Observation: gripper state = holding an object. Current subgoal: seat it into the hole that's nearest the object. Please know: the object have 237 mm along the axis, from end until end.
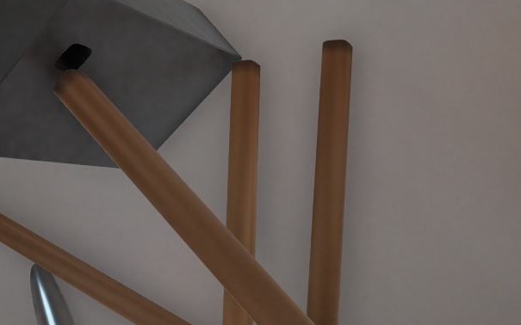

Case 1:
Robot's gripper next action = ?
Tilt the object's rear end 5° to the left, pivoting on its leading end. Shift the object 4 mm to the right and 3 mm toward the viewer. Then guide it straight in.
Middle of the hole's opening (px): (73, 58)
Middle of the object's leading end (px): (67, 80)
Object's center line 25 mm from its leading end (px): (129, 150)
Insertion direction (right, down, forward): [-0.59, -0.71, 0.39]
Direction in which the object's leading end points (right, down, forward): [-0.65, -0.66, 0.38]
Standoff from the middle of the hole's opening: 2 mm
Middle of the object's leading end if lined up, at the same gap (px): (78, 64)
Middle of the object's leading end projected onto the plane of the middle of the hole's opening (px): (63, 74)
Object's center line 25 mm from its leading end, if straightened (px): (122, 156)
